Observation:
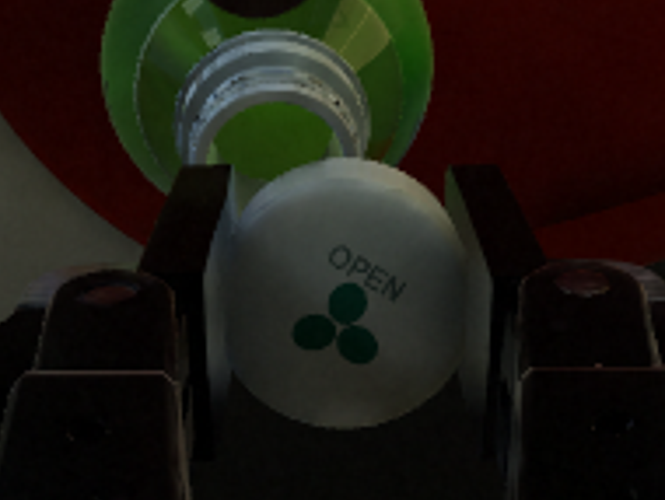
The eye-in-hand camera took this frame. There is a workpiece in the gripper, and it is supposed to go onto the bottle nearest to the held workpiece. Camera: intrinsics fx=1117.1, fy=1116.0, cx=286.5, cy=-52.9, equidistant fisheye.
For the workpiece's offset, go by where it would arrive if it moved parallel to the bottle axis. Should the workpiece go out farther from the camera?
No
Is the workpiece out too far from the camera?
Yes
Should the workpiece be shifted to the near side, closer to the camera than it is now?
Yes
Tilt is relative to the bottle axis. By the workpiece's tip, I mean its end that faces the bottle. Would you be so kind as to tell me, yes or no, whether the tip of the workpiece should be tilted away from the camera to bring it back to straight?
No
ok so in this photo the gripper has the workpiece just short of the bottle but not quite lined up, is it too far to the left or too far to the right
too far to the right
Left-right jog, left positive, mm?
7.2 mm
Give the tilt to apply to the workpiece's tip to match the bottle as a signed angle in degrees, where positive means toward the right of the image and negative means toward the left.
-3°
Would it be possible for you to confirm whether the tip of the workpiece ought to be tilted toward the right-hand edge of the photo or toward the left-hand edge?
It ought to be tilted toward the left-hand edge.
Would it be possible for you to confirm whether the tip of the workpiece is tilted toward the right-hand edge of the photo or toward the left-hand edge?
It is tilted toward the right-hand edge.
